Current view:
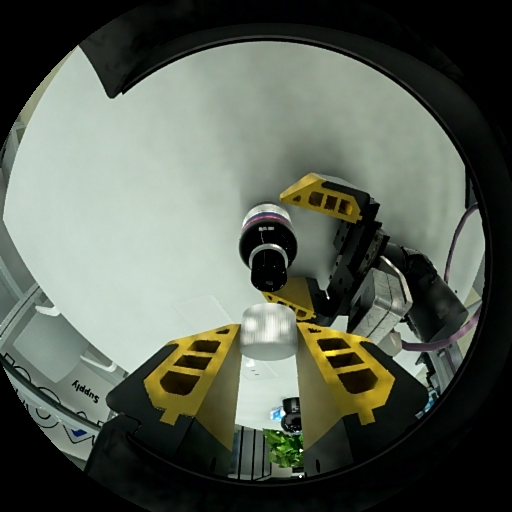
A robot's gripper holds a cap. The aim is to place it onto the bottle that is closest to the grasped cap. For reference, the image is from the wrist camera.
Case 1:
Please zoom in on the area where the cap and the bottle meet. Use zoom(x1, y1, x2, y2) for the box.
zoom(180, 210, 330, 360)
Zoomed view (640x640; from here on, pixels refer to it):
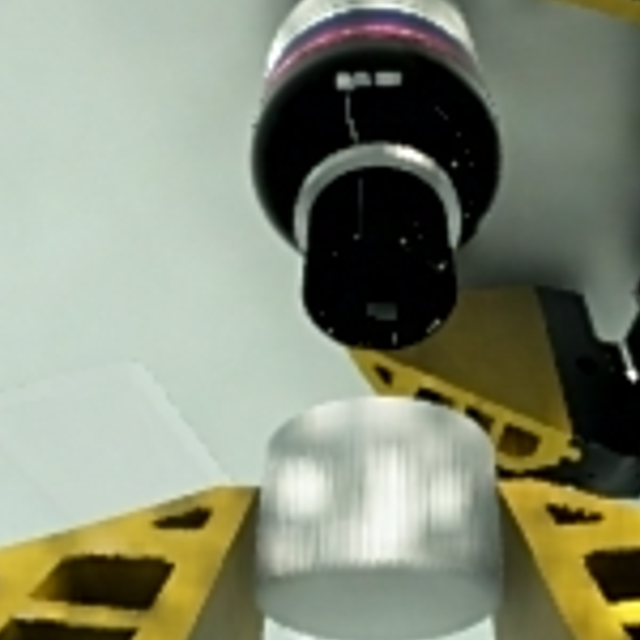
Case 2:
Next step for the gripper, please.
Swing the cap's rear end 8.5° toward the camera, pivoting on its leading end. Then push it straight on.
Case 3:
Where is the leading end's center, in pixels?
(379, 460)
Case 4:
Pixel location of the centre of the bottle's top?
(379, 295)
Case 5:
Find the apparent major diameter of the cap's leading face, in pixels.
227
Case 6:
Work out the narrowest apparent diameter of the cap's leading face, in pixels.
115
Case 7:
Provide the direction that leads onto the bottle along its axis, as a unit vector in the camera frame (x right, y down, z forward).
[0.04, -0.54, 0.84]
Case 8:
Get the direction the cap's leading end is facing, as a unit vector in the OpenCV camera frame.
[0.05, -0.66, 0.75]
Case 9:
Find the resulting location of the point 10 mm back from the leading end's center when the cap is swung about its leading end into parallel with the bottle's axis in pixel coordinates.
(380, 528)
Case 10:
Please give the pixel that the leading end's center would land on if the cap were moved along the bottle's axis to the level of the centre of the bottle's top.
(377, 297)
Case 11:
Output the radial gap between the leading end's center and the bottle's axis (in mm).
1
